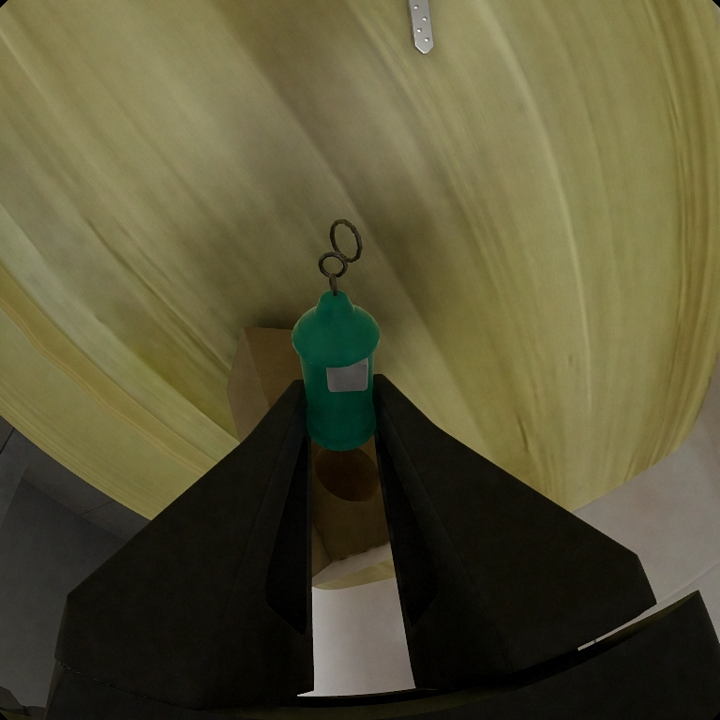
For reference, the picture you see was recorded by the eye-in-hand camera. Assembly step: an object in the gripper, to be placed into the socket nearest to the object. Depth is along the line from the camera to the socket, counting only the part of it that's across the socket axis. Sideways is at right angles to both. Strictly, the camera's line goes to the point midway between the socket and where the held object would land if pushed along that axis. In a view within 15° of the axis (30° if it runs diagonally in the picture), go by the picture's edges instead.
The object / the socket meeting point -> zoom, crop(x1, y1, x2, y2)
crop(120, 180, 540, 600)
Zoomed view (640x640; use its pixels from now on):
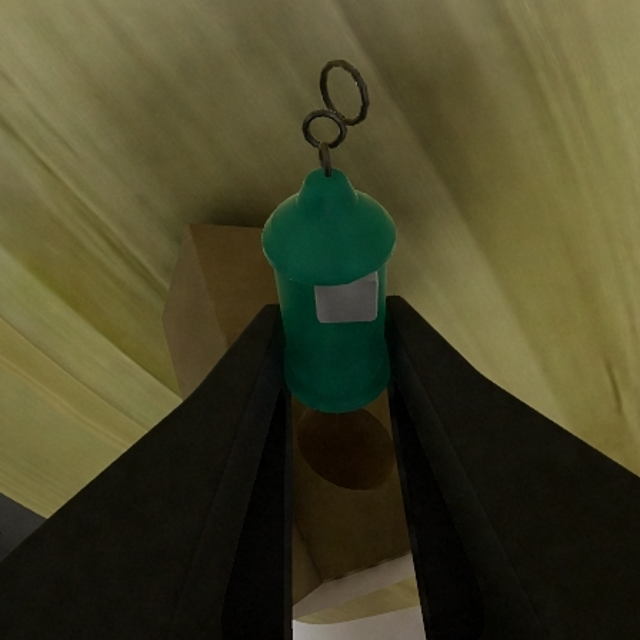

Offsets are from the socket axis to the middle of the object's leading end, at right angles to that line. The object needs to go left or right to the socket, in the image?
Right

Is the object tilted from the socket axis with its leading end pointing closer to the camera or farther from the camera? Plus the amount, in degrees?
18° farther

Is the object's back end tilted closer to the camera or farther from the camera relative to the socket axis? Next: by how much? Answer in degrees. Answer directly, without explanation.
18° closer

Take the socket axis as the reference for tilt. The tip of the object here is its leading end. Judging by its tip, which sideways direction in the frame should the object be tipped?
Left

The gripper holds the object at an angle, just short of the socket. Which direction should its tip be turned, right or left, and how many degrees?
Left, 19 degrees

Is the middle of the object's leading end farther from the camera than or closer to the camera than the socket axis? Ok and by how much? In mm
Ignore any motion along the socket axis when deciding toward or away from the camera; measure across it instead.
5.7 mm closer

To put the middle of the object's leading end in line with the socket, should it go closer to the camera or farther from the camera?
Farther

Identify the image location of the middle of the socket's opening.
[348, 444]

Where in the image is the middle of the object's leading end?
[337, 368]

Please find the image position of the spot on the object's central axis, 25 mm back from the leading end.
[330, 263]

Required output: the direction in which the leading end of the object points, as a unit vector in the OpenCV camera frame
[0.00, 0.72, 0.70]

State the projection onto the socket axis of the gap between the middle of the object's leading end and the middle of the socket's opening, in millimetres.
21.8

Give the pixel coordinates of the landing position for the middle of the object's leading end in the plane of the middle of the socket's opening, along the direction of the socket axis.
[295, 433]

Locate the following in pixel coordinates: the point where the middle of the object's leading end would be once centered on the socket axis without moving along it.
[396, 382]
